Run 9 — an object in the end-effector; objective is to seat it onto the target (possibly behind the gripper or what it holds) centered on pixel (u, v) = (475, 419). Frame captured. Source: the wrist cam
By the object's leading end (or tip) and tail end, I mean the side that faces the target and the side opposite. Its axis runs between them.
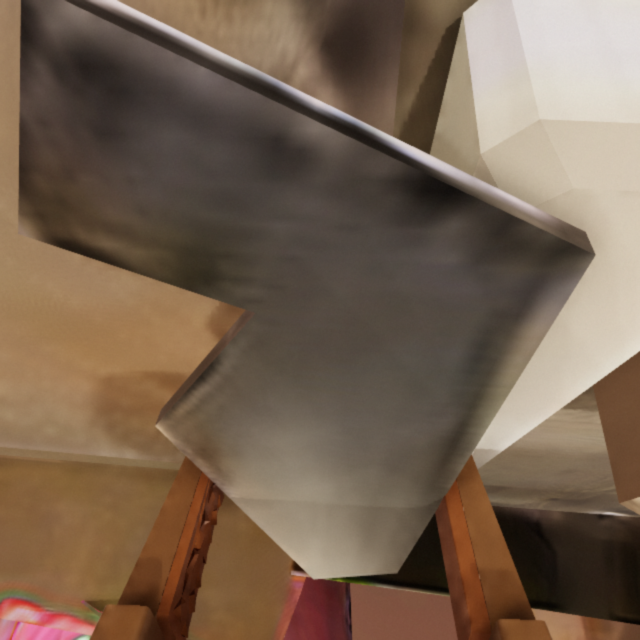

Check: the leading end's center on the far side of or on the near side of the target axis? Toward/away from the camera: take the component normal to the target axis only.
Far side
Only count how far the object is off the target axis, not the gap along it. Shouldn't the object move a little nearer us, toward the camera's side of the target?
Yes
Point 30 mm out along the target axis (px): (488, 577)
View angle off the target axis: 72°
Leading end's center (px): (317, 494)
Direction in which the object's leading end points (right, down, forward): [0.09, -0.78, 0.62]
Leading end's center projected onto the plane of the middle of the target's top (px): (324, 425)
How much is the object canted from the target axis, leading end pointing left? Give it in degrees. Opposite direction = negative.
2
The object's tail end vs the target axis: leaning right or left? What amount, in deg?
Right, 2°
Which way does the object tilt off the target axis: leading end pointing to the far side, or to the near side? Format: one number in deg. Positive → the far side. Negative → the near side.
9
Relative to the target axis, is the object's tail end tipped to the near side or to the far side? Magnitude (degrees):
Near side, 9°
